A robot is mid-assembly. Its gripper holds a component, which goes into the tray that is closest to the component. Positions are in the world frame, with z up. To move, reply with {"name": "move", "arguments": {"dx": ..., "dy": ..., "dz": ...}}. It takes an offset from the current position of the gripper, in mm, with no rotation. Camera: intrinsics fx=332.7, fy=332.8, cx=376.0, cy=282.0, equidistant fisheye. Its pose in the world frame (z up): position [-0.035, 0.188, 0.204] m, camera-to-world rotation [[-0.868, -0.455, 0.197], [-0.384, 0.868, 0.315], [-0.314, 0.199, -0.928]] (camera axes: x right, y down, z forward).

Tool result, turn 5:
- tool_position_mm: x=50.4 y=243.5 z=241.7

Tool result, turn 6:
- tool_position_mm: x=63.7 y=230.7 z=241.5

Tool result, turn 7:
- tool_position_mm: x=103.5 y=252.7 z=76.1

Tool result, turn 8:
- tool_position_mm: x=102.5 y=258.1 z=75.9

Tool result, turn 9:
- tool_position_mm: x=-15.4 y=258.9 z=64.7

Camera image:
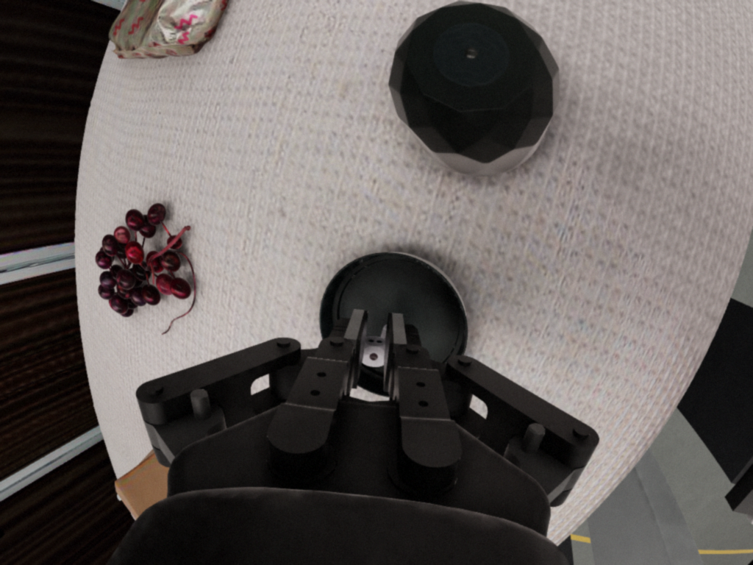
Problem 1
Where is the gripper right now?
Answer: x=-15.4 y=258.9 z=64.7

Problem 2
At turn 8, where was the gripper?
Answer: x=102.5 y=258.1 z=75.9

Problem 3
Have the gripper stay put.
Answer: {"name": "move", "arguments": {"dx": 0.0, "dy": 0.0, "dz": 0.0}}
